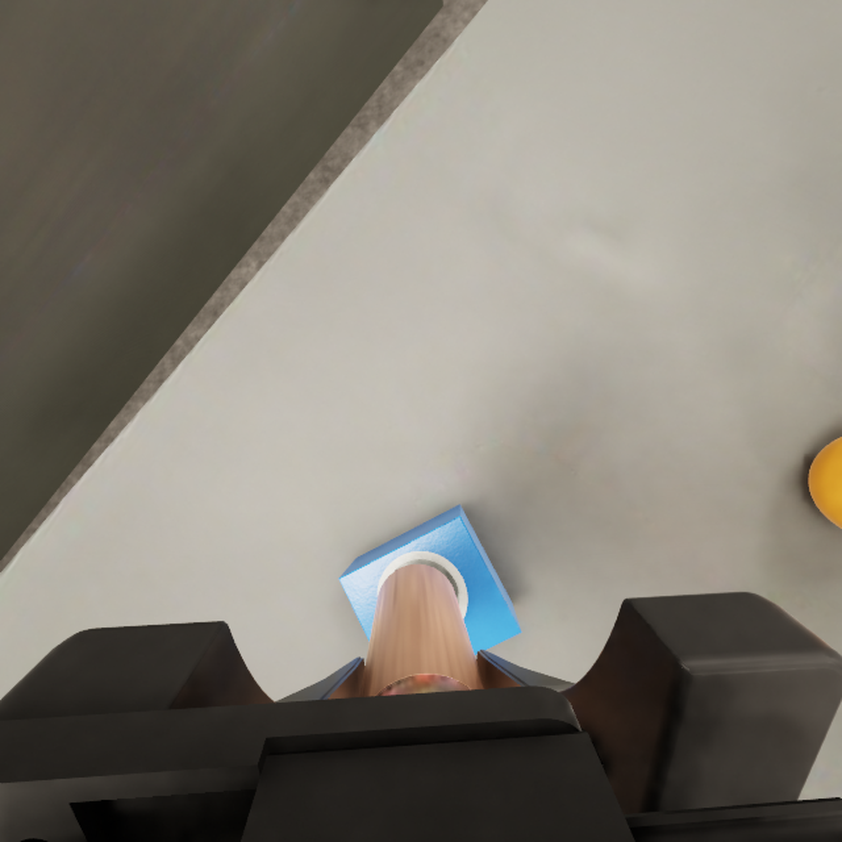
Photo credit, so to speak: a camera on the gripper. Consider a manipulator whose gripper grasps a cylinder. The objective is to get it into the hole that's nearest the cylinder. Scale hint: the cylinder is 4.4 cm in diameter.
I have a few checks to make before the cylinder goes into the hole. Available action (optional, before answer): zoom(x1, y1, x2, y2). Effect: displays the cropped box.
zoom(280, 510, 490, 720)
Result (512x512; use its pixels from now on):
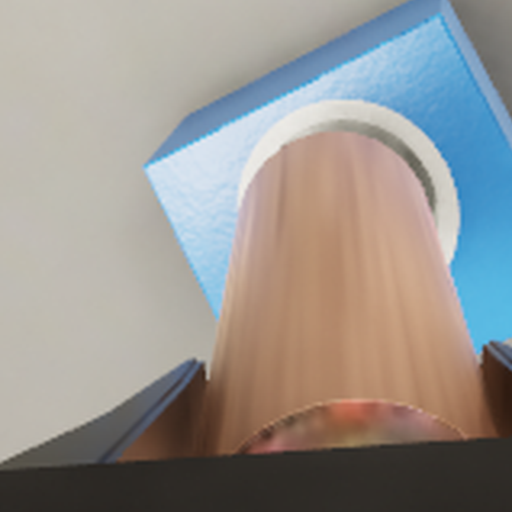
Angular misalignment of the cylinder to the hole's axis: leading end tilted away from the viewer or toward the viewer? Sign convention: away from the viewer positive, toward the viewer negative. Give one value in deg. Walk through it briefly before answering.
If it were straight, the cylinder would be seen about 25° from end-on
It's seen about 24° from end-on
Its rear end leans 25 - 24 = 1° toward the viewer, so its leading end points away from the viewer
Final answer: 1
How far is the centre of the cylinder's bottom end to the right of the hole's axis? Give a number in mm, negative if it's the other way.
-2.0
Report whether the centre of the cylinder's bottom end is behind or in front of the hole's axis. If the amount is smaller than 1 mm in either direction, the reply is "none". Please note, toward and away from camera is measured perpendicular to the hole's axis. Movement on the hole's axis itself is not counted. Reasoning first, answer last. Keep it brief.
Leading end at [334, 229], hole at [346, 212]
Gap along the axis ≈ 18.3 mm
Pushed straight in, it lands at [342, 195]
Its miss has a component of 15.0 px toward the viewer
Scale that way ≈ 4.1 px/mm
Offset = 15.0 / 4.1 = 3.7 mm
Final answer: In front
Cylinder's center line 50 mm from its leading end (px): [342, 362]
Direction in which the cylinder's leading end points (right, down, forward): [-0.04, 0.05, 1.00]
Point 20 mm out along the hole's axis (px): [338, 251]
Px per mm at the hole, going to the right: 4.1
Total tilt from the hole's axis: 8°
